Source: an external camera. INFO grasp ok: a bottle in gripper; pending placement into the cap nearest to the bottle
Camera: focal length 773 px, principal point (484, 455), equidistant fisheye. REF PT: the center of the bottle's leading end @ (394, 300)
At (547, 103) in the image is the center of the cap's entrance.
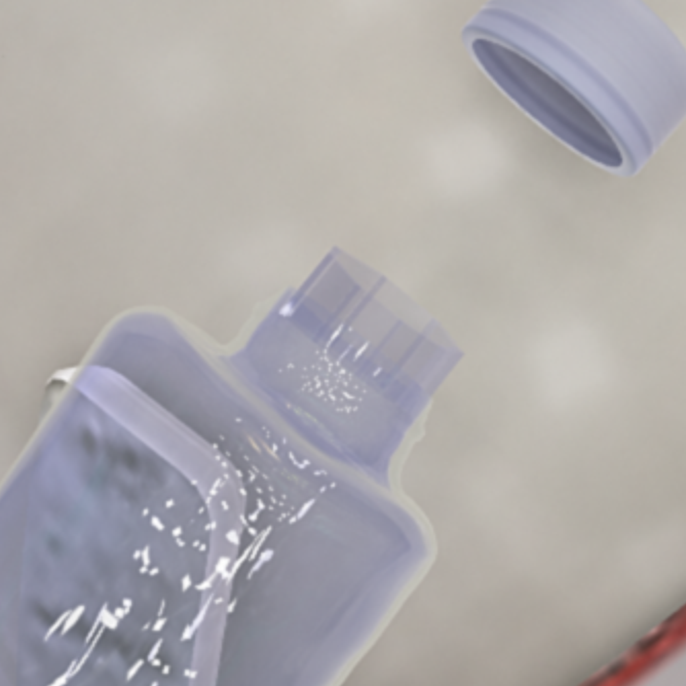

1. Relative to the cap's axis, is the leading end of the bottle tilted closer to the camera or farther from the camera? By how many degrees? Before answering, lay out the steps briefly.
If it were straight, the bottle would be seen about 96° from end-on
It's seen about 82° from end-on
Its back end leans 96 - 82 = 14° closer to the camera, so its leading end points farther from the camera
Final answer: farther, 14°

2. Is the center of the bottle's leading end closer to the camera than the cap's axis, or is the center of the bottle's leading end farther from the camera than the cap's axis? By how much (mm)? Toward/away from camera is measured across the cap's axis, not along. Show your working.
Leading end at (394, 300), cap at (547, 103)
Gap along the axis ≈ 34.6 mm
Pushed straight in, it lands at (549, 116)
Its miss has a component of 8.8 px farther from the camera
Scale that way ≈ 1.49 px/mm
Offset = 8.8 / 1.49 = 5.9 mm
Final answer: farther, 5.9 mm

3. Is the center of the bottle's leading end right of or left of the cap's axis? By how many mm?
right, 1.4 mm

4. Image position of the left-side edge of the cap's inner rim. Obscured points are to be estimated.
(472, 42)

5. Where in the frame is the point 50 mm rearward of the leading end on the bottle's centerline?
(183, 573)

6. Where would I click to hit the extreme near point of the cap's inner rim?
(562, 85)

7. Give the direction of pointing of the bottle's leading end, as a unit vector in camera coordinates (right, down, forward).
[0.62, -0.79, 0.06]

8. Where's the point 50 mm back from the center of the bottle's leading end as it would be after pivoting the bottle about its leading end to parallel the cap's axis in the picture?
(204, 551)
